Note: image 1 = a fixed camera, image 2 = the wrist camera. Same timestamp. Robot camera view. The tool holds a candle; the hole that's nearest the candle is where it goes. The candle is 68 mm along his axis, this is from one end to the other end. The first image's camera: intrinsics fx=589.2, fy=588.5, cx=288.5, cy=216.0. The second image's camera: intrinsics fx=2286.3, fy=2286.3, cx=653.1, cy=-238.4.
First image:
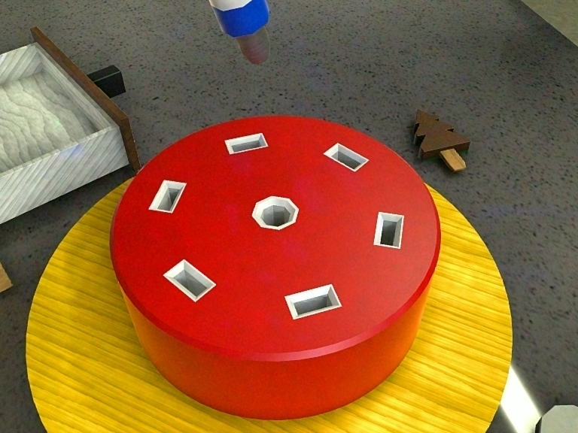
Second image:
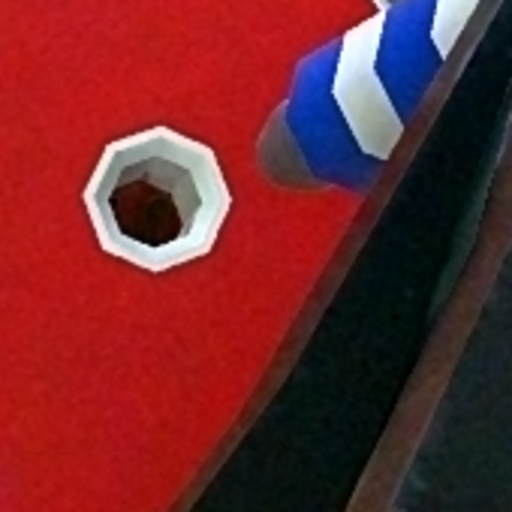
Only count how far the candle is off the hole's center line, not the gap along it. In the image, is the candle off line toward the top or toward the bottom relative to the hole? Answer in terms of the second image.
Toward the bottom
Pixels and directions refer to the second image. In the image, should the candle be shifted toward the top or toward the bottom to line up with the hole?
Toward the top
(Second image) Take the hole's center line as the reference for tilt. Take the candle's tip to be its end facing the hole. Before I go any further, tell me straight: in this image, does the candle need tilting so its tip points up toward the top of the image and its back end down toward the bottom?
Yes
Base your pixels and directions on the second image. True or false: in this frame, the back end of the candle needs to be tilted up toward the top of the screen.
False
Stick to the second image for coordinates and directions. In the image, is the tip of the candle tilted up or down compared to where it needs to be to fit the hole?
down
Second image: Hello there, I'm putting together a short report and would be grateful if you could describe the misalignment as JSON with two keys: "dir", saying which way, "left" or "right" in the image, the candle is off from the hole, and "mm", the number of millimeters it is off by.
{"dir": "right", "mm": 2}
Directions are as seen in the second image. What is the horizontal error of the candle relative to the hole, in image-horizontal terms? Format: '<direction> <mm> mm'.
right 2 mm
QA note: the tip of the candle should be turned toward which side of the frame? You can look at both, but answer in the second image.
Right
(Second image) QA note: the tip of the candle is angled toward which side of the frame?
Left
